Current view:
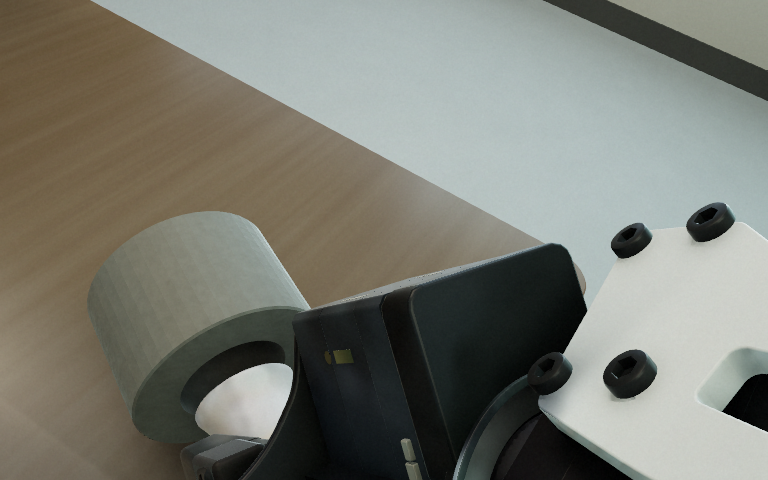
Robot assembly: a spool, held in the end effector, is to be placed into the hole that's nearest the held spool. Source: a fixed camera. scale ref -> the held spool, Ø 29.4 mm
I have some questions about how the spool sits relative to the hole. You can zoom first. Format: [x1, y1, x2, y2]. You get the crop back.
[130, 270, 340, 480]
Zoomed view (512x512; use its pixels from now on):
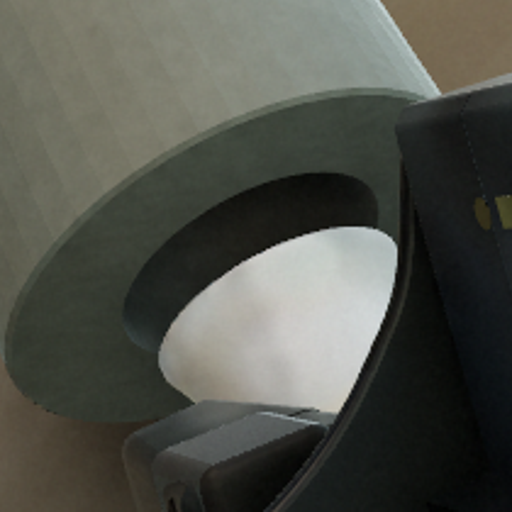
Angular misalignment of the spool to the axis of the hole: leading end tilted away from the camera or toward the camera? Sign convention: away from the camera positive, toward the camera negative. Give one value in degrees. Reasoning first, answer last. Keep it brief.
Leading end at [280, 305]
10 mm back along its center line: [316, 377]
If it were straight, that would be at [317, 375]
The difference has a component of 2.3 px away from the camera
At about 3.91 px/mm, that's 2.3 / 3.91 = 0.6 mm
Its tail end leans asin(0.6 / 10) = 3° that way, so its leading end points toward the camera
Answer: -3
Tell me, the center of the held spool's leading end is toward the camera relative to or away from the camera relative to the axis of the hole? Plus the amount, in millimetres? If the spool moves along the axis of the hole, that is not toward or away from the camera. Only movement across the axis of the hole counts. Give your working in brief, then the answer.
Leading end at [280, 305], hole at [255, 266]
Gap along the axis ≈ 7.2 mm
Pushed straight in, it lands at [254, 257]
Its miss has a component of 7.5 px toward the camera
Scale that way ≈ 4.23 px/mm
Offset = 7.5 / 4.23 = 1.8 mm
Answer: Toward, 1.8 mm
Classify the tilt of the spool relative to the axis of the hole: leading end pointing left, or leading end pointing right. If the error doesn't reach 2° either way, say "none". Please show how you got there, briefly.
Leading end at [280, 305]
10 mm back along its center line: [316, 377]
If it were straight, that would be at [317, 375]
The difference has a component of 2.0 px left
At about 9.25 px/mm, that's 2.0 / 9.25 = 0.2 mm
Its tail end leans asin(0.2 / 10) = 1° that way, so its leading end points right
Answer: none
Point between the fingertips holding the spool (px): [370, 464]
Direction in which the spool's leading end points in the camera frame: [-0.51, -0.70, 0.49]
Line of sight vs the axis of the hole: 60°
